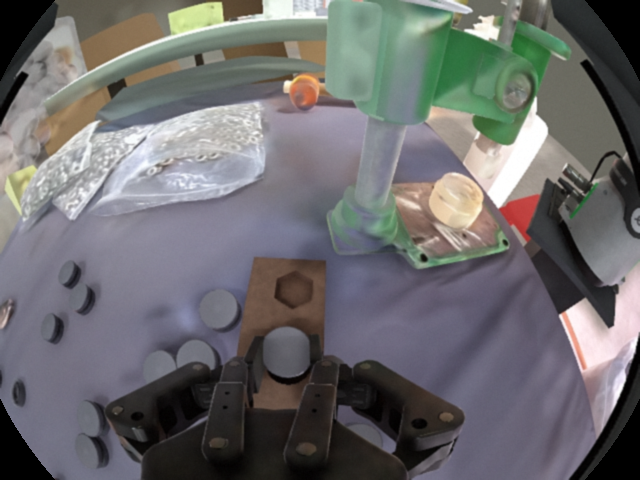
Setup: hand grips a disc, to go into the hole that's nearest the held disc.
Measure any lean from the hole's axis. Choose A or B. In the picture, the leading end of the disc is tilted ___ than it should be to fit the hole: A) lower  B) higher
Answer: B
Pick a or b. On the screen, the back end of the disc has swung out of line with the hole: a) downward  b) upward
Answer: a
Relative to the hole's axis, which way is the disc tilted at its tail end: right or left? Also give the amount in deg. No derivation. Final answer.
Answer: 0.1° left
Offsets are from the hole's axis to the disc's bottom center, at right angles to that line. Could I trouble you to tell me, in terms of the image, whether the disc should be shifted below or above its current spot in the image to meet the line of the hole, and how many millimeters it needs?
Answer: Below, 4 mm
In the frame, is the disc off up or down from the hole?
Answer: up
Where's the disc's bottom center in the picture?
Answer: [288, 354]
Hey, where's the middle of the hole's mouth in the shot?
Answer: [287, 360]
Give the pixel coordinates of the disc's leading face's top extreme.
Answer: [289, 331]
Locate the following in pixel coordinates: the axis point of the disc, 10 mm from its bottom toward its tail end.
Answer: [287, 352]
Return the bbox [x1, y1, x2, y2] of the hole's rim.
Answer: [263, 337, 312, 384]
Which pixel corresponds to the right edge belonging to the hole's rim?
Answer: [312, 361]
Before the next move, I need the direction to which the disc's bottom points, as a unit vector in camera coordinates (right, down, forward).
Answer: [-0.02, 0.54, 0.84]
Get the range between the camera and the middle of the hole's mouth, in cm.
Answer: 18.1 cm
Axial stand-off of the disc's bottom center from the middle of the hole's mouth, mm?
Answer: Hard to tell from nearly end-on: probably 0 to 16 mm. A side view would help.
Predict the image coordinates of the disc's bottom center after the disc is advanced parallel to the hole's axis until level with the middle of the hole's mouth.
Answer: [289, 355]
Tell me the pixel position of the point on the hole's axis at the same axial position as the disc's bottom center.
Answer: [287, 360]
